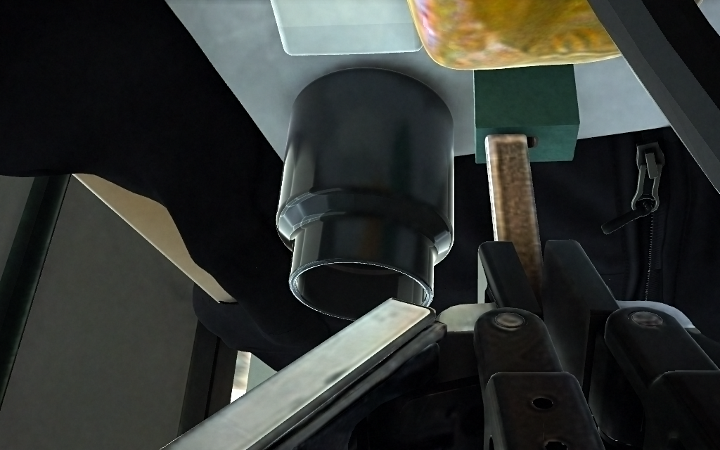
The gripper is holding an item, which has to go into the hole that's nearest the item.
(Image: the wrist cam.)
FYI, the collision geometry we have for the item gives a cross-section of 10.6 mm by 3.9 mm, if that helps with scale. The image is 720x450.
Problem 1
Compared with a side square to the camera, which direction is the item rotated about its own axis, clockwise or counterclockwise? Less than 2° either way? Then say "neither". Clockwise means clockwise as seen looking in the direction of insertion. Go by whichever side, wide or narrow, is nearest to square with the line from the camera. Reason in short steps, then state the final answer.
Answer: Across its leading end, its midline runs from (484, 137) to (525, 136)
Square to the camera, that would run from (484, 139) to (525, 134)
So it's rolled about 10° clockwise
Final answer: clockwise

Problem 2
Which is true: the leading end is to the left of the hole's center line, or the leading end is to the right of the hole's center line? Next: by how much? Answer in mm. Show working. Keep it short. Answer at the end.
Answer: Leading end at (505, 137), hole at (513, 142)
Gap along the axis ≈ 1.2 mm
Pushed straight in, it lands at (504, 133)
Its miss has a component of 7.7 px left
Scale that way ≈ 3.87 px/mm
Offset = 7.7 / 3.87 = 2.0 mm
Final answer: left, 2.0 mm

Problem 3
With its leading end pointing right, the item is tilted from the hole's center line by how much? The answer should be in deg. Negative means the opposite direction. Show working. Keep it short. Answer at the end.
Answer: Leading end at (505, 137)
30 mm back along its center line: (516, 238)
If it were straight, that would be at (510, 237)
The difference has a component of 6.2 px right
At about 4.24 px/mm, that's 6.2 / 4.24 = 1.5 mm
Its rear end leans asin(1.5 / 30) = 3° that way, so its leading end points left
Final answer: -3

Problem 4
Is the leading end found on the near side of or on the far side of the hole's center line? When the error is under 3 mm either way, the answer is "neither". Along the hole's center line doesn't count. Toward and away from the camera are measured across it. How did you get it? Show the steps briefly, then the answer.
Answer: Leading end at (505, 137), hole at (513, 142)
Gap along the axis ≈ 1.2 mm
Pushed straight in, it lands at (504, 133)
Its miss has a component of 10.0 px to the near side
Scale that way ≈ 2.28 px/mm
Offset = 10.0 / 2.28 = 4.4 mm
Final answer: near side

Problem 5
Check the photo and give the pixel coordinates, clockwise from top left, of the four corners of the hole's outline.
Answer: (491, 138), (535, 136), (534, 147), (490, 148)

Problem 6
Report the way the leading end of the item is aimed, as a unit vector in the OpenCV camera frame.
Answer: [0.00, -0.87, 0.49]

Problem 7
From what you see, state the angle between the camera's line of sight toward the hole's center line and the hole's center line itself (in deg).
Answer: 54°
